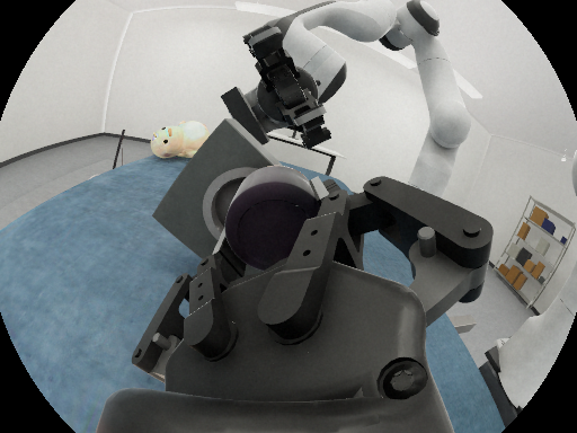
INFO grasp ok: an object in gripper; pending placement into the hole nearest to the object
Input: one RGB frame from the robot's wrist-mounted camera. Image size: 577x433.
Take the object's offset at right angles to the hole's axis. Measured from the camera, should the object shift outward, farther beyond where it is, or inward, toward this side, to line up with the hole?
Outward
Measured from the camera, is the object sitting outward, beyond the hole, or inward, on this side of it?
Inward
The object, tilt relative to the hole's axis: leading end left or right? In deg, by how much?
0°
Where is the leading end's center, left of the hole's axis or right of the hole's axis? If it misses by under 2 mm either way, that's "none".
Right
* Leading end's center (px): x=277, y=204
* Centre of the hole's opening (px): x=248, y=214
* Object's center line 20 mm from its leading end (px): x=276, y=216
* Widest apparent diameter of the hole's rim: 76 px
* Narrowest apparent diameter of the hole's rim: 68 px
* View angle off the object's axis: 22°
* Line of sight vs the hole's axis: 26°
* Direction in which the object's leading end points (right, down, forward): [-0.03, -0.43, 0.90]
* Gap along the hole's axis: 9.4 mm
